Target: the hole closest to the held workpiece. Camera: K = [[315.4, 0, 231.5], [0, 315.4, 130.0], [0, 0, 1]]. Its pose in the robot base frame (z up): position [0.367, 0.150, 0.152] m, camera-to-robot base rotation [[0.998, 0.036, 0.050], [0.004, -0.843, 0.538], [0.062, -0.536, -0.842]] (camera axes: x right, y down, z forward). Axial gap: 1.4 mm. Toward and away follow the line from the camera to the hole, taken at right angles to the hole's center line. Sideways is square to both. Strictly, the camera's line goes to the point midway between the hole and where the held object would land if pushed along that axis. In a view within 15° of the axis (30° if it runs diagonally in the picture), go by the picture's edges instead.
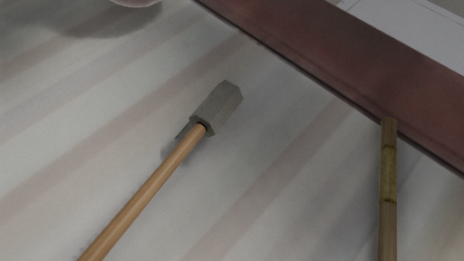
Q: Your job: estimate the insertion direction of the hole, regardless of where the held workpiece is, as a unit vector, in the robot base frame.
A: [0.52, 0.85, 0.00]
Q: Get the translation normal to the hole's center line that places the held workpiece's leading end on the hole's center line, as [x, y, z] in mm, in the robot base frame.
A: [-0.5, 0.3, -1.4]
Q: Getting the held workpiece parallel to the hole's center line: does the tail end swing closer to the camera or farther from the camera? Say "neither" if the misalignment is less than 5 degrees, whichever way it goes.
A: neither
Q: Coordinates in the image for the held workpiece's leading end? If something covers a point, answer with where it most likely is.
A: [201, 127]
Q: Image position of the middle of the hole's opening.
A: [201, 126]
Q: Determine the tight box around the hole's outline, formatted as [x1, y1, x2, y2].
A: [196, 121, 207, 131]
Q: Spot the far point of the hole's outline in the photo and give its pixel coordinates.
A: [200, 129]
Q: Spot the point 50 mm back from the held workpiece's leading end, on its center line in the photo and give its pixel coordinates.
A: [125, 217]
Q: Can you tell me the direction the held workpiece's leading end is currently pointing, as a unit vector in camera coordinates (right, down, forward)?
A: [0.51, -0.67, 0.54]
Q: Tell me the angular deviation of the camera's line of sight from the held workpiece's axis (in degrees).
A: 60 degrees
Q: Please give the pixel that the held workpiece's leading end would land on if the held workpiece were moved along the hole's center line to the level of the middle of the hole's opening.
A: [202, 125]
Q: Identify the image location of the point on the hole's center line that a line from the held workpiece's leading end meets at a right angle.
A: [200, 128]
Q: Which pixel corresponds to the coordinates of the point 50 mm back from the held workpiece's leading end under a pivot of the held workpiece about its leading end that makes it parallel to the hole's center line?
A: [125, 219]
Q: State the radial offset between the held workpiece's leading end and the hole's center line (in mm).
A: 1.5 mm
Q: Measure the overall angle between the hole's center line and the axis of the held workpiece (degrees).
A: 4 degrees
